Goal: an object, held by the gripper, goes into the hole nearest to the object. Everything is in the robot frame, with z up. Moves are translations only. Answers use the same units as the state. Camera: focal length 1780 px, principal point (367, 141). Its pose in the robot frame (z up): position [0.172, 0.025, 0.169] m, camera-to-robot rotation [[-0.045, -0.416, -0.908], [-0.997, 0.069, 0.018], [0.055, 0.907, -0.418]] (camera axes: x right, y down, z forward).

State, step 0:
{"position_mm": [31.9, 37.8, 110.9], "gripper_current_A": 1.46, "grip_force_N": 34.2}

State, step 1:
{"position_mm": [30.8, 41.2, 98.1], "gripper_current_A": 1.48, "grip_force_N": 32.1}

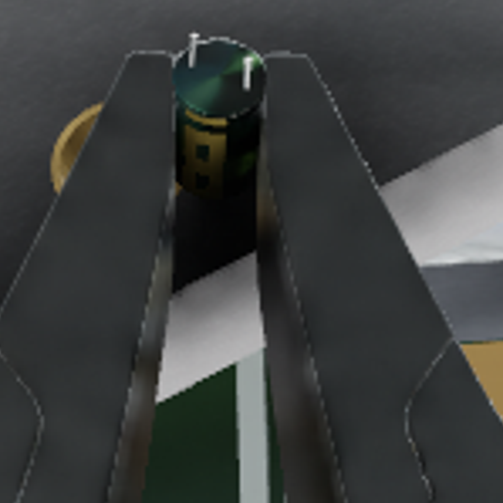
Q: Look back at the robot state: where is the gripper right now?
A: [30.8, 41.2, 98.1]
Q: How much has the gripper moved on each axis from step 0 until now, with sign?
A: [-1.1, 3.4, -12.8]
